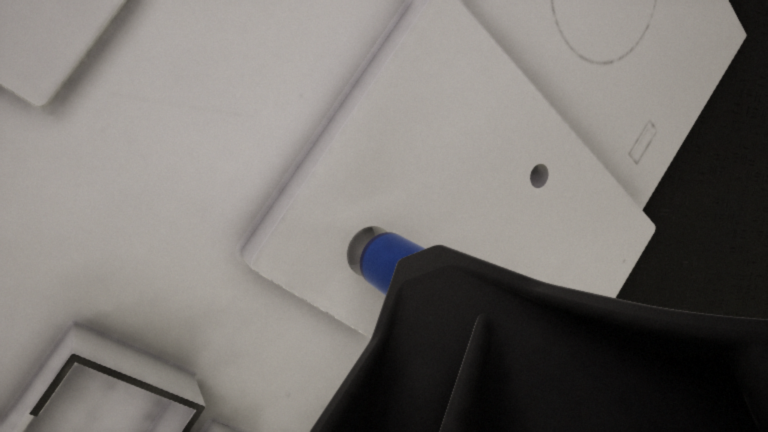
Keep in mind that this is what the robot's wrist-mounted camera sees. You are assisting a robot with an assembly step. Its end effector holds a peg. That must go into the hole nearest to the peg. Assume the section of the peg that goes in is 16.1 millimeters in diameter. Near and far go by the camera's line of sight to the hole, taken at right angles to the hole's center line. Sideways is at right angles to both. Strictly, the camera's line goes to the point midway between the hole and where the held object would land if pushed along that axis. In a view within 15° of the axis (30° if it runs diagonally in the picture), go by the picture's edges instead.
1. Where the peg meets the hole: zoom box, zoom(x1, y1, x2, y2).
zoom(250, 180, 420, 350)
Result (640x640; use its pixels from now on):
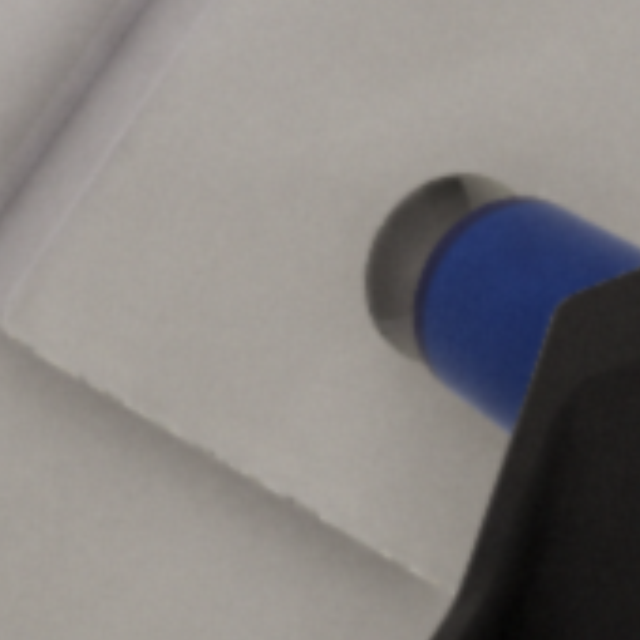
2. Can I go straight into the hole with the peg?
Not yet. Shift the peg 8.2 mm away from the viewer. Then push it straight in.
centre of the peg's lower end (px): (506, 298)
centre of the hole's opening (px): (456, 270)
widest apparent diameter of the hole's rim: 197 px
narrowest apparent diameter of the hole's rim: 167 px
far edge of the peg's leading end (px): (583, 342)
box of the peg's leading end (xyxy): [410, 194, 599, 401]
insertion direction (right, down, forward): [-0.47, -0.20, 0.86]
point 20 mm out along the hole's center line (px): (572, 336)
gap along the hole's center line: 21.8 mm
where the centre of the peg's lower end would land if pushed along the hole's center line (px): (384, 229)
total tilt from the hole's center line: 1°
